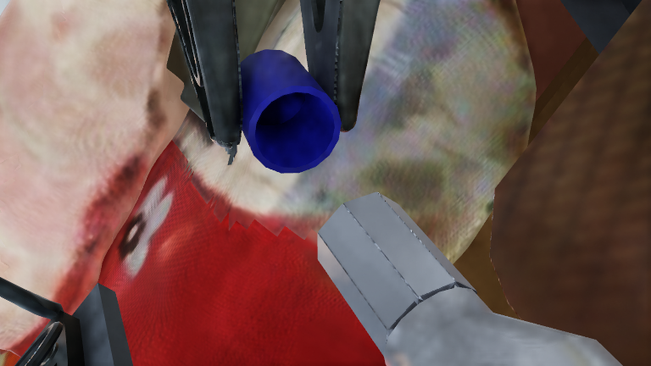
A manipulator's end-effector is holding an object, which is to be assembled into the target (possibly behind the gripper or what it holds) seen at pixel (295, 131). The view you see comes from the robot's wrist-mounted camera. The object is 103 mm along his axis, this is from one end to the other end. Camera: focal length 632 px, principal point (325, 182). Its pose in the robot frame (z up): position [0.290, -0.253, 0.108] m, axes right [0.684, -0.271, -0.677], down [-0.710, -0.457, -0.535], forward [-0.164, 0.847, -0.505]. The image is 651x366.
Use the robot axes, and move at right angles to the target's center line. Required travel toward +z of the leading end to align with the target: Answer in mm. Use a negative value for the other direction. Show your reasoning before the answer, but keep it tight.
Move to the right ≈ -0.1 mm, along [0.72, 0.03, -0.70]
Move toward the bottom of the picture ≈ -0.3 mm, along [-0.70, 0.03, -0.72]
z: -0.1 × -0.7 + -0.3 × -0.72 = 0.3 mm
=> 0.3

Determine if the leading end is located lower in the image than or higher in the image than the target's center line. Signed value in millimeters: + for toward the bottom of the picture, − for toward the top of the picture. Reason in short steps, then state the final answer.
Leading end at (358, 231), target at (295, 131)
Gap along the axis ≈ 34.2 mm
Pushed straight in, it lands at (295, 132)
Its miss has a component of 1.3 px toward the bottom of the picture
Scale that way ≈ 4.87 px/mm
Offset = 1.3 / 4.87 = 0.3 mm
=> 0.3

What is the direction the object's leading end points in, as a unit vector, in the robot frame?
[-0.02, 0.97, 0.26]

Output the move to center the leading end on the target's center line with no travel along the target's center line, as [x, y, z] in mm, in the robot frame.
[0.1, 0.0, 0.3]

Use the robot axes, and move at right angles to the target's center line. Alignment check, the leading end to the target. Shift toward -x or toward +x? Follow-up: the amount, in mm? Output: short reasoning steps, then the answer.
Move to the right ≈ -0.1 mm, along [0.72, 0.03, -0.70]
Move toward the bottom of the picture ≈ -0.3 mm, along [-0.70, 0.03, -0.72]
x: -0.1 × 0.72 + -0.3 × -0.7 = 0.1 mm
=> +x, 0.1 mm

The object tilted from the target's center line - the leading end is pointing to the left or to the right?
left

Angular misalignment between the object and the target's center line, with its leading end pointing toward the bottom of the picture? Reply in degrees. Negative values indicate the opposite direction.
-8

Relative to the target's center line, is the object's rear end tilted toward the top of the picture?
no
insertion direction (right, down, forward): [-0.30, -0.48, 0.83]
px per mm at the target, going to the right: 5.2
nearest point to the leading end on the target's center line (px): (357, 230)
